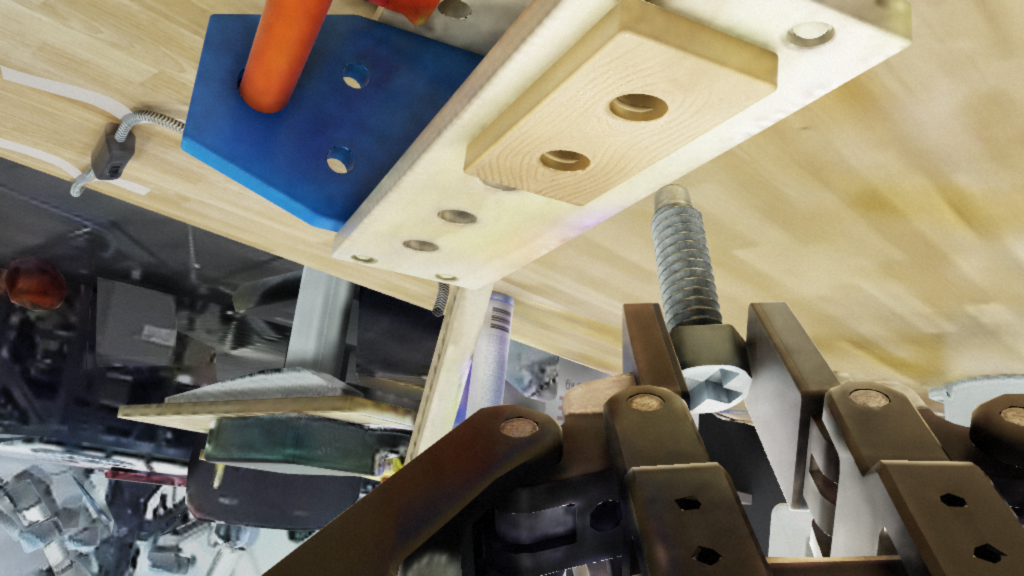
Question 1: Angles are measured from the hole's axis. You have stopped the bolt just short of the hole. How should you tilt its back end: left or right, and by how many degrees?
Left, 9.3°
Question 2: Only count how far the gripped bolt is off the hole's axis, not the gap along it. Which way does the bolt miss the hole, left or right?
right
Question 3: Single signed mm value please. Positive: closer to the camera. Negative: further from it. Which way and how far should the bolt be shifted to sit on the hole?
1.1
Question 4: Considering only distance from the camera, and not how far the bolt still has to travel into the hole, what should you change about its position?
Move it closer to the camera
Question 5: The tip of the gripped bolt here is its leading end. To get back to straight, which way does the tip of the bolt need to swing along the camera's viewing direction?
Toward the camera
